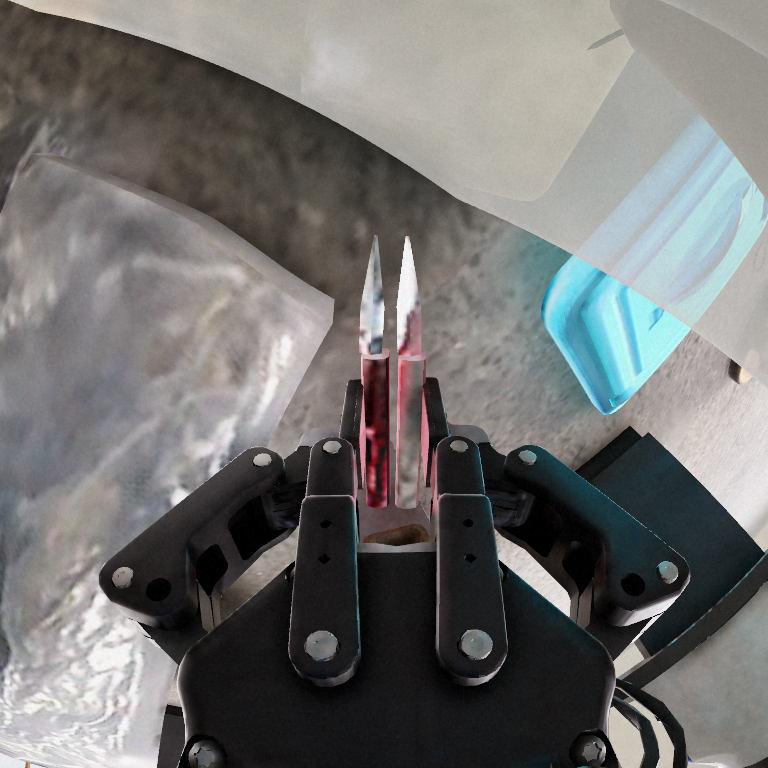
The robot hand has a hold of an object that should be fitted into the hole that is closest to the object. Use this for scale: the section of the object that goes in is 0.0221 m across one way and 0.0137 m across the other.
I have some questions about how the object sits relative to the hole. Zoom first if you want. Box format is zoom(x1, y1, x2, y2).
zoom(180, 250, 540, 610)
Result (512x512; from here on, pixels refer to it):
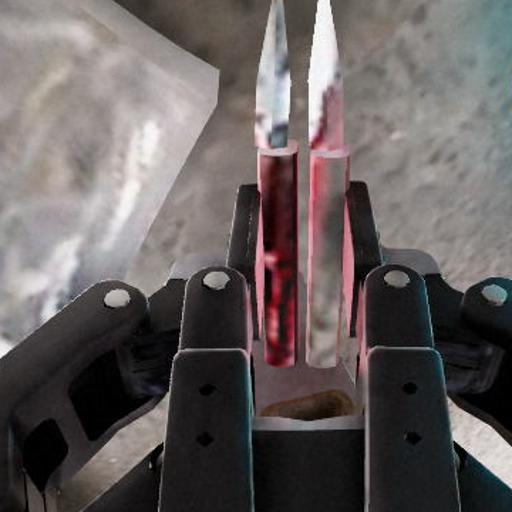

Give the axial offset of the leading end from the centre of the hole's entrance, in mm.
15.6 mm

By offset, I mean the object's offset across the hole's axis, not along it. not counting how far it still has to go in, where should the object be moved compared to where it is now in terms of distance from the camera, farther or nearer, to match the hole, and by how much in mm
nearer, 14.0 mm

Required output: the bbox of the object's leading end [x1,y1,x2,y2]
[265, 339, 338, 368]

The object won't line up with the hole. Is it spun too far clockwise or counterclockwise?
It's spun 18° too far clockwise.

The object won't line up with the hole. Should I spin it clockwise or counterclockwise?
Spin it 18° counterclockwise.

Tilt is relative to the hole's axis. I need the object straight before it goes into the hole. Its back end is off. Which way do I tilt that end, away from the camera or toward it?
Toward the camera.

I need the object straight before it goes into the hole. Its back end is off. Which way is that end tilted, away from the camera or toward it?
Away from the camera.

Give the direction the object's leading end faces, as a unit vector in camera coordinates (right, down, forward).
[0.00, 0.93, 0.37]

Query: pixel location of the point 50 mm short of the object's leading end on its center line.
(304, 198)

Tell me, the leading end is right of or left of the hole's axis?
Left

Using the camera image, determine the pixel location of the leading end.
(302, 353)

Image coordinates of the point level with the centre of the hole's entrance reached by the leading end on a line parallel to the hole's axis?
(302, 384)

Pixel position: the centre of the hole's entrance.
(310, 420)

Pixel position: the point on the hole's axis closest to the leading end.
(311, 391)

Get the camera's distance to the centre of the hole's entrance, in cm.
17.4 cm
